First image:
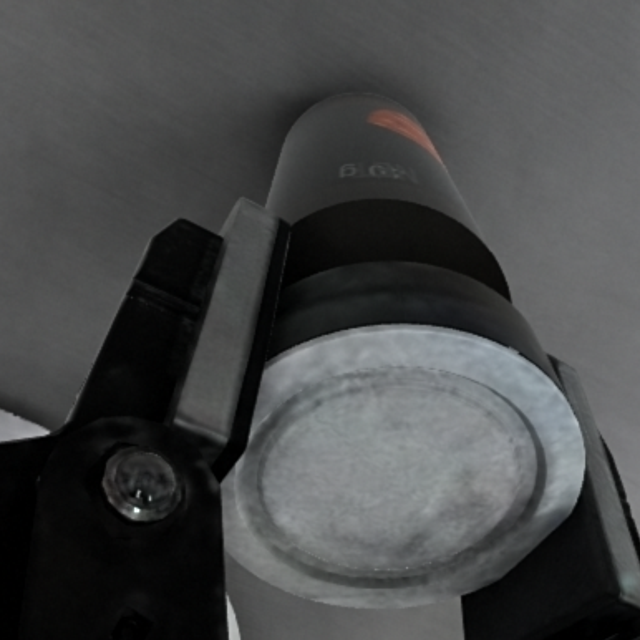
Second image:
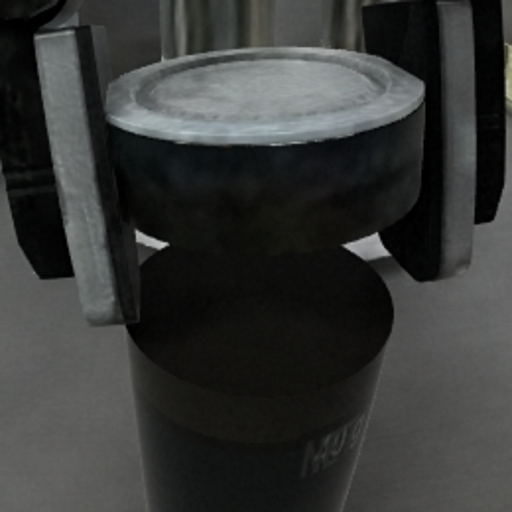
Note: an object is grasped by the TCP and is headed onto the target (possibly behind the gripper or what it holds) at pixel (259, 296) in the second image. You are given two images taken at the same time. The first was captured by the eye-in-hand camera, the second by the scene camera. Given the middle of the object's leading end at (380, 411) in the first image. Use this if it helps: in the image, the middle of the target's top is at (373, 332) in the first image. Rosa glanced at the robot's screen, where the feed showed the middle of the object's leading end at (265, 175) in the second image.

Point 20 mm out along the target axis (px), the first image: (381, 411)
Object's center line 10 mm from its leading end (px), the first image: (387, 471)
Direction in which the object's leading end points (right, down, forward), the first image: [-0.01, -0.55, 0.84]
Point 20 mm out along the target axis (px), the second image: (265, 174)
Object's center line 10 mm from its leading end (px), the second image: (261, 102)
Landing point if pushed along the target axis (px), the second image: (259, 295)
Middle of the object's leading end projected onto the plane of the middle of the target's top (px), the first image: (372, 333)
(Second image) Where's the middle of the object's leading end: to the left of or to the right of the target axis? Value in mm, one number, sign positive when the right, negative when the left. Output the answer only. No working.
0
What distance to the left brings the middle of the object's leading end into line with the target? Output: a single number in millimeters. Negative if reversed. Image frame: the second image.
0
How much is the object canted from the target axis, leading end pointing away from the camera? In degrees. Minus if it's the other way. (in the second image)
-3
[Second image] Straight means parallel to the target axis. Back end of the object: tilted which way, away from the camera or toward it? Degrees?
Away from the camera, 3°
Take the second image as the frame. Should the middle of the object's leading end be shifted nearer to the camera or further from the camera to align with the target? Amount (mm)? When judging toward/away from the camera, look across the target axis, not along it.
0 mm
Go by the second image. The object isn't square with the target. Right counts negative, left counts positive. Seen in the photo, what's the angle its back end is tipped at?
4°
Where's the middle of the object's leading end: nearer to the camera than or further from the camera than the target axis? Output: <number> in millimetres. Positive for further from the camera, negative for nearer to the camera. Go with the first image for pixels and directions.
0
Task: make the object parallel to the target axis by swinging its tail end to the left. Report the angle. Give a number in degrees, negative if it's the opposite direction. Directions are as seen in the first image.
1
